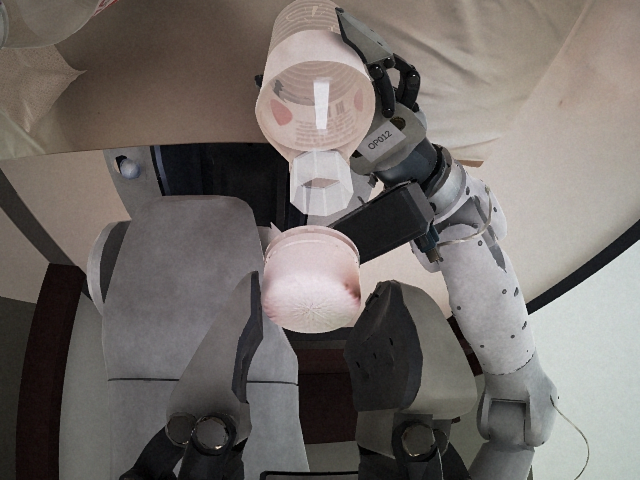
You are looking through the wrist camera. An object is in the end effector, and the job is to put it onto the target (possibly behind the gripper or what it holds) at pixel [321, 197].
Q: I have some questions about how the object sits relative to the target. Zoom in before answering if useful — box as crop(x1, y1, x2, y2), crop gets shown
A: crop(200, 110, 490, 400)
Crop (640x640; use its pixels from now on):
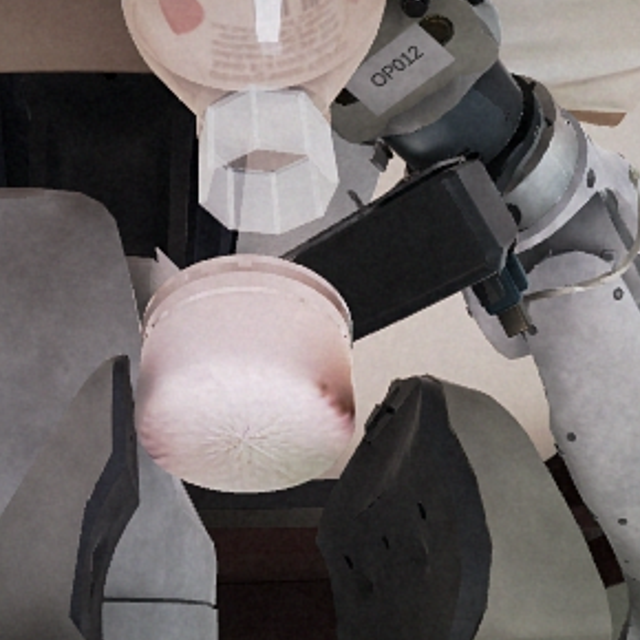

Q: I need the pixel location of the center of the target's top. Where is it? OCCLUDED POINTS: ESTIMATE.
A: (268, 192)

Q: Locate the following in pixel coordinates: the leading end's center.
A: (247, 337)

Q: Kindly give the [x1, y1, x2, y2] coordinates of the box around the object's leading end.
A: [142, 254, 351, 403]

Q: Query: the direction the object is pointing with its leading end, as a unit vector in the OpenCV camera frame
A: [0.00, -0.66, 0.76]

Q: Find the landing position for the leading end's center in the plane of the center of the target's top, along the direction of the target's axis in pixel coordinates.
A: (240, 177)

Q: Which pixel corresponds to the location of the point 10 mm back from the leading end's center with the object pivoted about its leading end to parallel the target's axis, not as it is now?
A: (250, 394)

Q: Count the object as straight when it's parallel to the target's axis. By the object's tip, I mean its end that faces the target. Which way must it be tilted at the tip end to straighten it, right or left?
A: left

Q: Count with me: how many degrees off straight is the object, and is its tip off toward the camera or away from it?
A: 17 degrees, away from the camera.

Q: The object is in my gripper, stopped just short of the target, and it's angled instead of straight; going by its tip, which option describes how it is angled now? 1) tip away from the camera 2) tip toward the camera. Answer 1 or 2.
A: 1

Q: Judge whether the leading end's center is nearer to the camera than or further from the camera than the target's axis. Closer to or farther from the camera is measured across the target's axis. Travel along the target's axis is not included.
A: Nearer

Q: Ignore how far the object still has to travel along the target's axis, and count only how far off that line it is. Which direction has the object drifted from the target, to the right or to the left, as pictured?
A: It has drifted to the left.

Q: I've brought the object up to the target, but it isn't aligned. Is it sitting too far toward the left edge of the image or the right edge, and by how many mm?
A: The left edge, 5.2 mm

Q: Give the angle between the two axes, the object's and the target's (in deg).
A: 17
